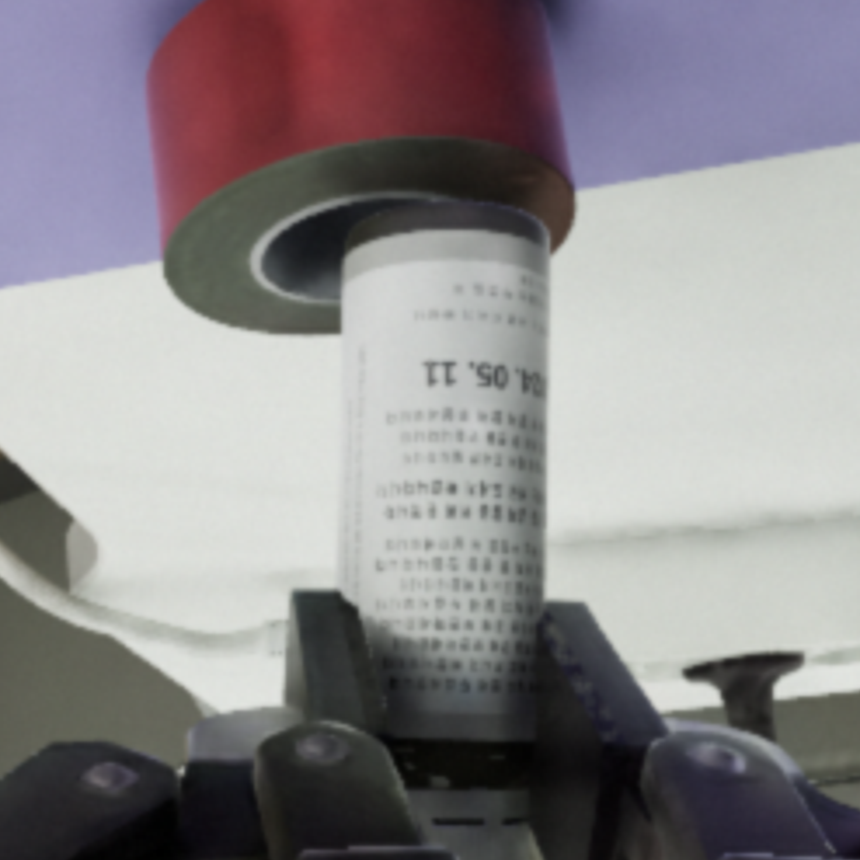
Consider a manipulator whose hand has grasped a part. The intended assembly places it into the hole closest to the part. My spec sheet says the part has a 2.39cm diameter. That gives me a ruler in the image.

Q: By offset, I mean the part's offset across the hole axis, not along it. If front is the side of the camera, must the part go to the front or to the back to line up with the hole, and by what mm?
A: To the back, 10.8 mm.
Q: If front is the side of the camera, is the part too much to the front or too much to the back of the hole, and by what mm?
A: Too much to the front, 10.8 mm.
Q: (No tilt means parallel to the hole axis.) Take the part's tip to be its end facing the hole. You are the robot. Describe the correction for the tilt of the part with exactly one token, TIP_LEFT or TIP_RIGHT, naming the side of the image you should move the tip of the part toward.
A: TIP_LEFT
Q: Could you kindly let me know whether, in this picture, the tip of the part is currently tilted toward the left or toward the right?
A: The tip is tilted toward the right.
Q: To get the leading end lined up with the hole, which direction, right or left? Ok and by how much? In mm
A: Left, 9.6 mm
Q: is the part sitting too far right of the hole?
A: yes
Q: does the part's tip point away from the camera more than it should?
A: no
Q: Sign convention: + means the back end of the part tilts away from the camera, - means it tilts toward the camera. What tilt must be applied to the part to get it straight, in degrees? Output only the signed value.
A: -8
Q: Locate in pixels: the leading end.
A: (446, 231)
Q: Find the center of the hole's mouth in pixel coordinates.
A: (368, 252)
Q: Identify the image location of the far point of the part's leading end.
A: (449, 262)
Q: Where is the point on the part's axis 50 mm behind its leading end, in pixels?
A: (437, 659)
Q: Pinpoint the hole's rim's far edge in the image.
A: (376, 296)
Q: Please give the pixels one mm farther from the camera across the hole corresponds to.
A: 3.6
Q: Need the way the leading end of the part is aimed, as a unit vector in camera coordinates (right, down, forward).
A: [0.03, -1.00, 0.04]
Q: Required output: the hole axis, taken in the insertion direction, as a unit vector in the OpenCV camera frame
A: [-0.09, -0.98, 0.19]
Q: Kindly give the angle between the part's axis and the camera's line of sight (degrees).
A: 71°
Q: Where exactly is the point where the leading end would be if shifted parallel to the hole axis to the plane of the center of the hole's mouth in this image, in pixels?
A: (442, 198)
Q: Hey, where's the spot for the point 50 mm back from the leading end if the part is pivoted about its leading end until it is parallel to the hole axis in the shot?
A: (500, 649)
